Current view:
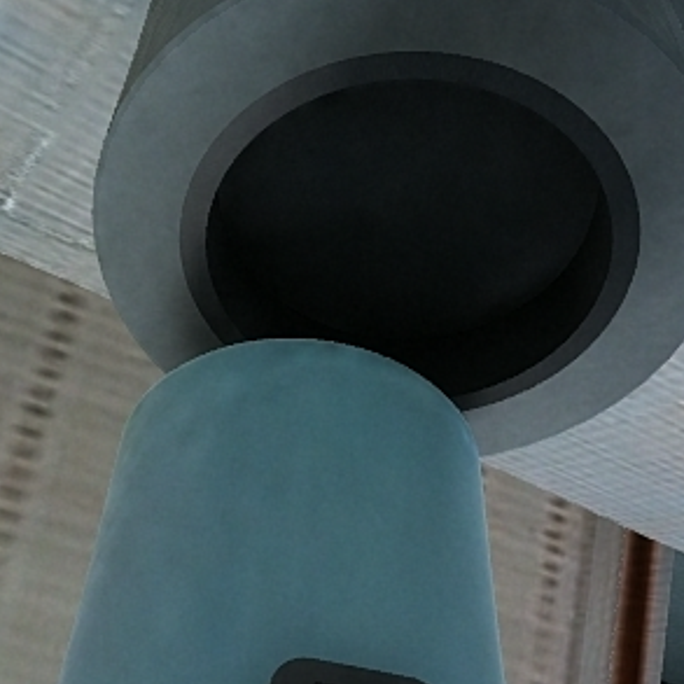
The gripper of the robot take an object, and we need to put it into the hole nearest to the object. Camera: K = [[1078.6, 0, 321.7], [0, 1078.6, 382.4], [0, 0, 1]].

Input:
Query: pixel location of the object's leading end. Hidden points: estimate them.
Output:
[300, 461]
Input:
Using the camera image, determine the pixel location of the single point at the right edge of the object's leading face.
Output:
[472, 468]
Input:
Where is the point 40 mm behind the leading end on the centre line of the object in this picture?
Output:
[287, 642]
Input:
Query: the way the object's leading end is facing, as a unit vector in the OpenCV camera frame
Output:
[0.04, -0.70, 0.72]
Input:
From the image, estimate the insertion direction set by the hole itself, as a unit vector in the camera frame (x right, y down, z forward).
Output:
[0.05, -0.71, 0.71]
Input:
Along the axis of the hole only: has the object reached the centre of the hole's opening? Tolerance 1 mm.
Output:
no
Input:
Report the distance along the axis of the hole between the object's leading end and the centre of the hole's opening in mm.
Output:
21 mm
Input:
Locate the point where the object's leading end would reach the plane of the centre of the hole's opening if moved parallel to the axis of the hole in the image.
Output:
[306, 383]
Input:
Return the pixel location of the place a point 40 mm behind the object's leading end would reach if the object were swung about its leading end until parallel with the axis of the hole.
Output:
[284, 644]
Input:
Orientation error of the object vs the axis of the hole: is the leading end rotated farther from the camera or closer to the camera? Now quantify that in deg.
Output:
farther, 1°
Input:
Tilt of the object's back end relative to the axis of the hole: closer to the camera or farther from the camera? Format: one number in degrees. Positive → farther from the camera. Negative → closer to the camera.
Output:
-1
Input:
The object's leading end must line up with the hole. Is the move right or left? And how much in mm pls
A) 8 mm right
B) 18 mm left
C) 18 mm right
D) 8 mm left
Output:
C
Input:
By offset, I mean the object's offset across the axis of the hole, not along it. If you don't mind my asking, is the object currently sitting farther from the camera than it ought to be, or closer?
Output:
farther
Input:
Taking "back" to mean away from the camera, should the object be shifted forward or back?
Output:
forward
